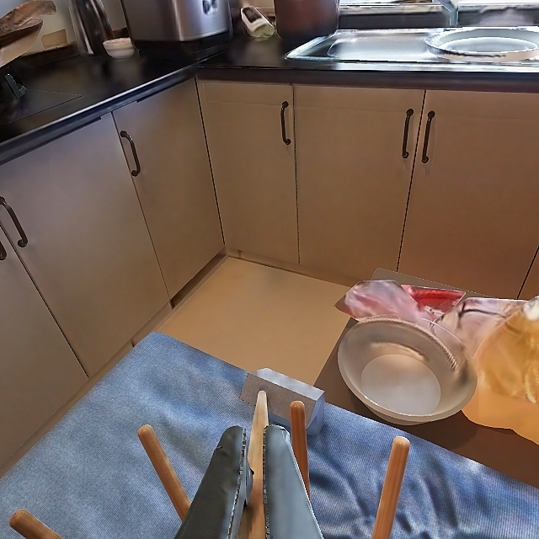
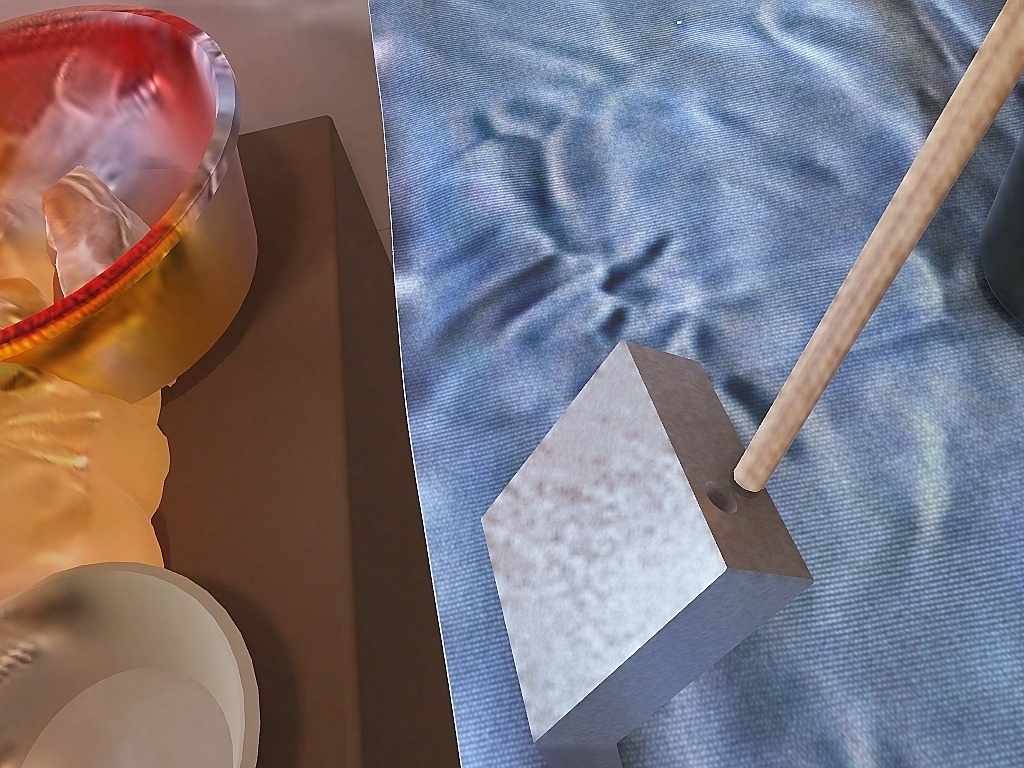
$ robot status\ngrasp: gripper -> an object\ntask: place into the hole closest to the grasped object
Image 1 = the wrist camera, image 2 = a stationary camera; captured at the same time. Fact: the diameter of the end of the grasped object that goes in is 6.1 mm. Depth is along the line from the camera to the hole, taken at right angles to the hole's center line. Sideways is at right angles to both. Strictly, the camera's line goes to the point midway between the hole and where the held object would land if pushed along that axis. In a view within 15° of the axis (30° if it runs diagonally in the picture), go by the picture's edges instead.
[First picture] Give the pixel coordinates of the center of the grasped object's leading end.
(262, 394)
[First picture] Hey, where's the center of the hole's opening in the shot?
(263, 388)
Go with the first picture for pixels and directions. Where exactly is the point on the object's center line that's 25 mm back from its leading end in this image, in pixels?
(261, 399)
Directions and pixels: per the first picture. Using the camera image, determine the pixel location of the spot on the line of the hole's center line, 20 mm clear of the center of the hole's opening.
(256, 391)
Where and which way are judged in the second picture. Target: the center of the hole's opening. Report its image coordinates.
(721, 496)
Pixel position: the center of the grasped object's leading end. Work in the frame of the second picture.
(745, 484)
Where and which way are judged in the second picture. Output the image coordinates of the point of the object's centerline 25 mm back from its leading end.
(818, 363)
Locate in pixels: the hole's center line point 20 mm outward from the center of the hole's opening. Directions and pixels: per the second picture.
(798, 421)
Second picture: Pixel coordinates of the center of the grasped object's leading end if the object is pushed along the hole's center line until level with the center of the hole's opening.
(734, 496)
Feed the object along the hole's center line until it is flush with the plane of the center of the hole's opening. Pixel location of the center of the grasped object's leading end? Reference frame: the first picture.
(263, 393)
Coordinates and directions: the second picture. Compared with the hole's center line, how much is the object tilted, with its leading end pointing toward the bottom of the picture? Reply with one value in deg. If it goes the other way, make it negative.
13
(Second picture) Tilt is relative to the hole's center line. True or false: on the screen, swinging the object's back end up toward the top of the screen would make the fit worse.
True
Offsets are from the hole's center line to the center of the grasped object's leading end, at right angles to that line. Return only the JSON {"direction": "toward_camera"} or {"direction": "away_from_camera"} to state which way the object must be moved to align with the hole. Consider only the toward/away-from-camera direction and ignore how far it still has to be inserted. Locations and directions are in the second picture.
{"direction": "toward_camera"}
